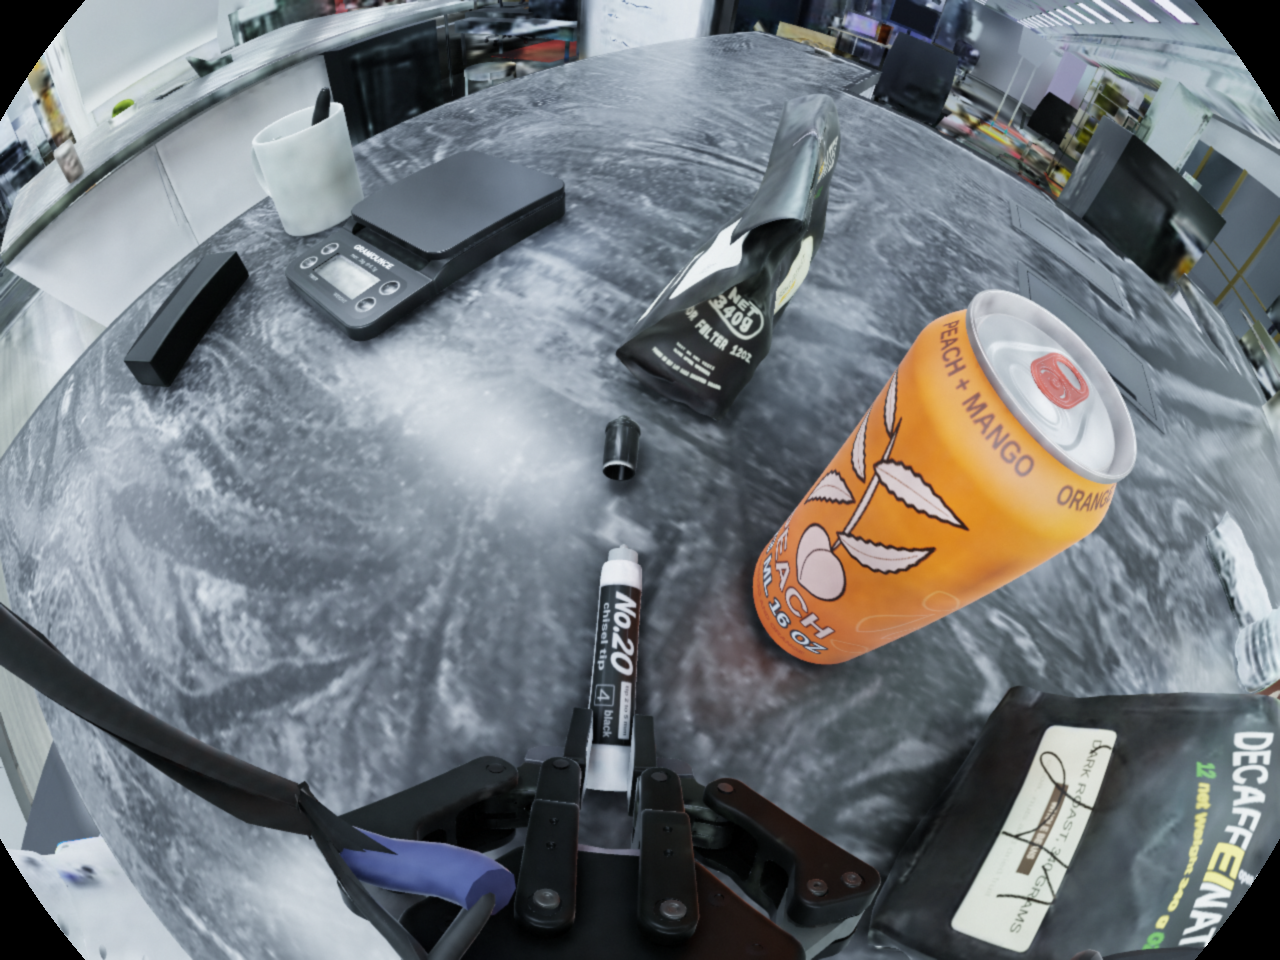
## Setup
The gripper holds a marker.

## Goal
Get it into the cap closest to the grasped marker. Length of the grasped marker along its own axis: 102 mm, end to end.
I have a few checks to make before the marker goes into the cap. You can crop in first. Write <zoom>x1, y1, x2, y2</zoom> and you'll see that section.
<zoom>500, 440, 730, 670</zoom>
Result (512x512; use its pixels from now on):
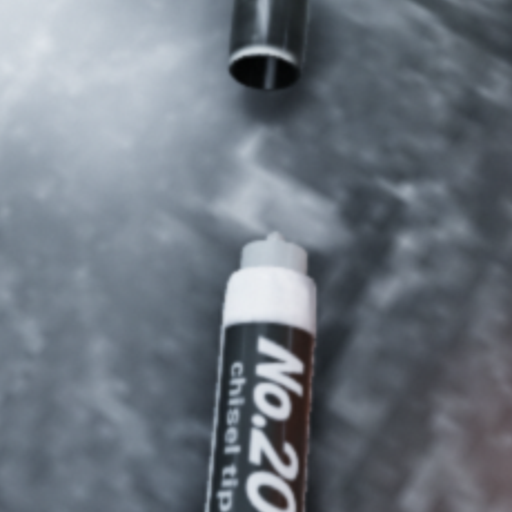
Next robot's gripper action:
Move the marker 5 mm to the left and 2 mm toward the viewer. Then push it straight in.
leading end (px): (276, 233)
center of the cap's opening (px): (264, 72)
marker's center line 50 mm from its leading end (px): (257, 486)
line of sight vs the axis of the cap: 59 deg
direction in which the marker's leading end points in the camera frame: [0.06, -0.85, 0.52]
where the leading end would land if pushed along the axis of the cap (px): (289, 80)
